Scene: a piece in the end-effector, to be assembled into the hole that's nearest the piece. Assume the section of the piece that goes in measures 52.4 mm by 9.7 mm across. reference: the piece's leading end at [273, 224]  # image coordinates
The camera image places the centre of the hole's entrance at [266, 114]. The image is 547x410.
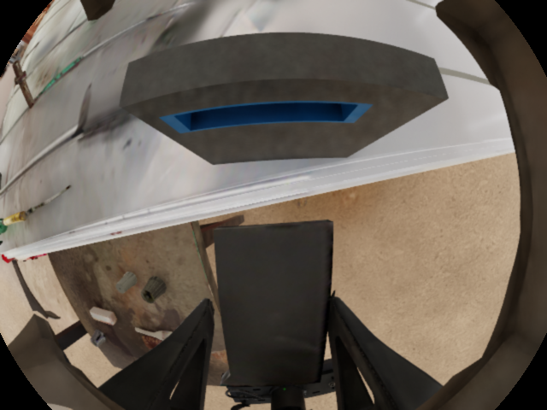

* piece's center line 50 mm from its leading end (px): [279, 321]
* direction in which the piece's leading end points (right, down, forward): [-0.07, -1.00, -0.03]
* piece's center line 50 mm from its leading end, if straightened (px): [279, 322]
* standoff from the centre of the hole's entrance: 38.8 mm
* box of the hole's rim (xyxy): [173, 104, 358, 130]
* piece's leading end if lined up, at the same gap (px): [273, 234]
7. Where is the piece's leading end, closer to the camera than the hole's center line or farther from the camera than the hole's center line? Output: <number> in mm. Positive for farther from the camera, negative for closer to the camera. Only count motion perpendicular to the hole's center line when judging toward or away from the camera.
27.9
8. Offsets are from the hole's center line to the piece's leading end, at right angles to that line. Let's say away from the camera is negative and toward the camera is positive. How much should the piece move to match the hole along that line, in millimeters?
+27.9 mm
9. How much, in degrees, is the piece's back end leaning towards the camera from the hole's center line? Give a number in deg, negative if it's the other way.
-1
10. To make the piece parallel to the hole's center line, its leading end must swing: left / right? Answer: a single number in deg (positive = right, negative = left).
0
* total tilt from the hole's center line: 1°
